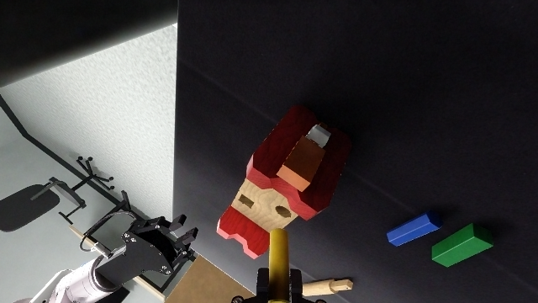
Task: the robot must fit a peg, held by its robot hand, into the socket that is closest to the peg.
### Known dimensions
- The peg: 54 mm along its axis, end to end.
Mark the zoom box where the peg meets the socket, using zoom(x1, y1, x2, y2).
zoom(200, 163, 340, 303)
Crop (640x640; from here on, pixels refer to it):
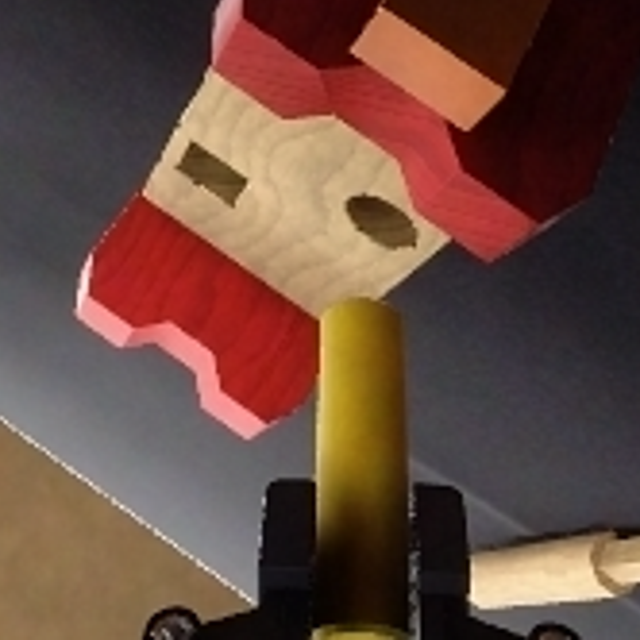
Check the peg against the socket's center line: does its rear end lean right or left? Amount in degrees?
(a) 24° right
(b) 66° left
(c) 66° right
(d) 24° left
a
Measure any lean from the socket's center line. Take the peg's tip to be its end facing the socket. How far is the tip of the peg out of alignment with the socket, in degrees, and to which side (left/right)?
24 degrees, left
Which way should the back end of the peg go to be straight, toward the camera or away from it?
Away from the camera, by 7°.
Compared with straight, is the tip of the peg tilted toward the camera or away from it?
The tip is tilted 7° away from the camera.
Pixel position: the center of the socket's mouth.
[381, 222]
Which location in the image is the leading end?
[362, 316]
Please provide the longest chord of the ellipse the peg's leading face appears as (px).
83 px
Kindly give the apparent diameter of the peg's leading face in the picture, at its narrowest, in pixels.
42 px
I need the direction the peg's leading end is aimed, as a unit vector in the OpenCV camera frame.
[0.04, -0.67, 0.74]
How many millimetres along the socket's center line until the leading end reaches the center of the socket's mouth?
20 mm
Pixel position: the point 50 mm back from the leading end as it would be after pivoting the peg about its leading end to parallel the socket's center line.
[226, 578]
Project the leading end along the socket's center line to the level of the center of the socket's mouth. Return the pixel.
[406, 233]
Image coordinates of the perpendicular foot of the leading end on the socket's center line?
[336, 304]
